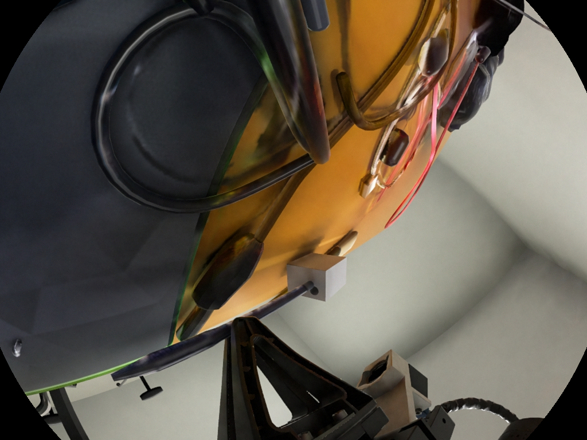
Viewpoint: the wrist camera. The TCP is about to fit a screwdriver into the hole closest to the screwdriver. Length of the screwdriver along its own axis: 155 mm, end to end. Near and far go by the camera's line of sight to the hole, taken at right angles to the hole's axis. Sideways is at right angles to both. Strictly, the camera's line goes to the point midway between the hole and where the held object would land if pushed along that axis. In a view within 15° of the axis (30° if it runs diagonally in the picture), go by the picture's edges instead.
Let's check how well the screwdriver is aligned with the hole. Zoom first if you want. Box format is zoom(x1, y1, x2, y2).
zoom(260, 240, 360, 340)
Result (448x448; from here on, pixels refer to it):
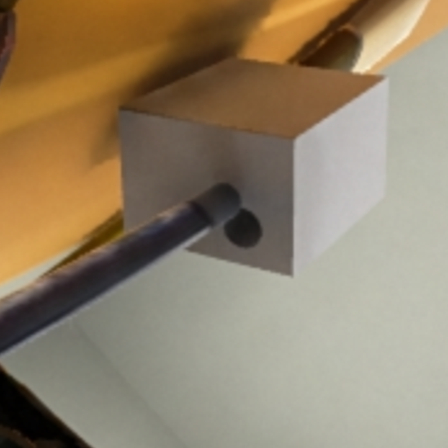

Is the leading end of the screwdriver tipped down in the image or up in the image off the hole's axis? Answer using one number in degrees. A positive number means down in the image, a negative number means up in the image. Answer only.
1

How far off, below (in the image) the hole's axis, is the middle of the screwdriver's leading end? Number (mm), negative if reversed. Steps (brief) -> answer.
Leading end at [224, 200], hole at [241, 227]
Gap along the axis ≈ 2.3 mm
Pushed straight in, it lands at [230, 196]
Its miss has a component of 32.5 px up in the image
Scale that way ≈ 5.24 px/mm
Offset = 32.5 / 5.24 = 6.2 mm
So: -6.2

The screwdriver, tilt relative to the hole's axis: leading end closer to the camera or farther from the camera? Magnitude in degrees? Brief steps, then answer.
Leading end at [224, 200]
50 mm back along its center line: [68, 290]
If it were straight, that would be at [48, 311]
The difference has a component of 26.0 px closer to the camera
At about 4.4 px/mm, that's 26.0 / 4.4 = 5.9 mm
Its back end leans asin(5.9 / 50) = 7° that way, so its leading end points farther from the camera
So: 7° farther
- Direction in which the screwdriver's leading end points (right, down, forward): [0.51, -0.02, 0.86]
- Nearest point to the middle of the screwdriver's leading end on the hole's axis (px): [235, 232]
